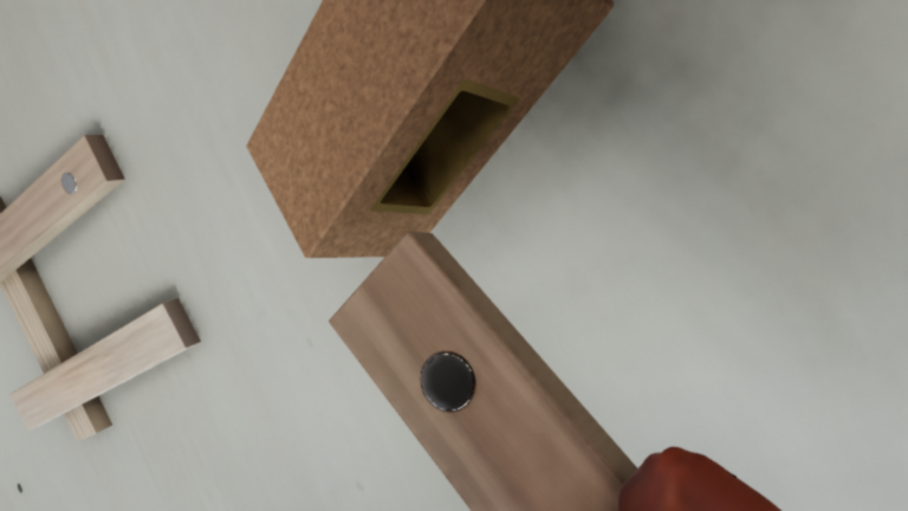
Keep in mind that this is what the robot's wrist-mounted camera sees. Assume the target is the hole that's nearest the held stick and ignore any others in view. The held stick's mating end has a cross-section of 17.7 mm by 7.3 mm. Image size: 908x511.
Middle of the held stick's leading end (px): (379, 275)
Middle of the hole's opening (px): (444, 155)
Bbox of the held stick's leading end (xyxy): [325, 229, 432, 320]
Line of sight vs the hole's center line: 57°
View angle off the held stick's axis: 70°
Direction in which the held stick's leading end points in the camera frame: [-0.63, -0.72, 0.29]
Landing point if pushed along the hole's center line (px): (339, 208)
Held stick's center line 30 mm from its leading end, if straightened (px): (495, 471)
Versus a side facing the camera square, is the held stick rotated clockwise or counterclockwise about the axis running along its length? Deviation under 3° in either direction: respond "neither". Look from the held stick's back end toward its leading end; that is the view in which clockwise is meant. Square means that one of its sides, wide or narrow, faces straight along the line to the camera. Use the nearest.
Counterclockwise
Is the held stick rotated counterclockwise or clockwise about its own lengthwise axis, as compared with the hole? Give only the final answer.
Clockwise
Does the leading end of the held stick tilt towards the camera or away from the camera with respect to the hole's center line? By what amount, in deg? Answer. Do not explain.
Towards, 8°
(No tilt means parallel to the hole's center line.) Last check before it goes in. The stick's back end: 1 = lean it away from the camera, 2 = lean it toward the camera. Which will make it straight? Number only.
2
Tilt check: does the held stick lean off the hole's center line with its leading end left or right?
Left
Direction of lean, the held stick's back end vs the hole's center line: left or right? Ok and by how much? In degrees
Right, 7°
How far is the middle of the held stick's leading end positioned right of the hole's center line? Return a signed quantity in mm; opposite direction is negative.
-18
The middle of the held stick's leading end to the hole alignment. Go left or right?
Right
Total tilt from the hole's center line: 10°
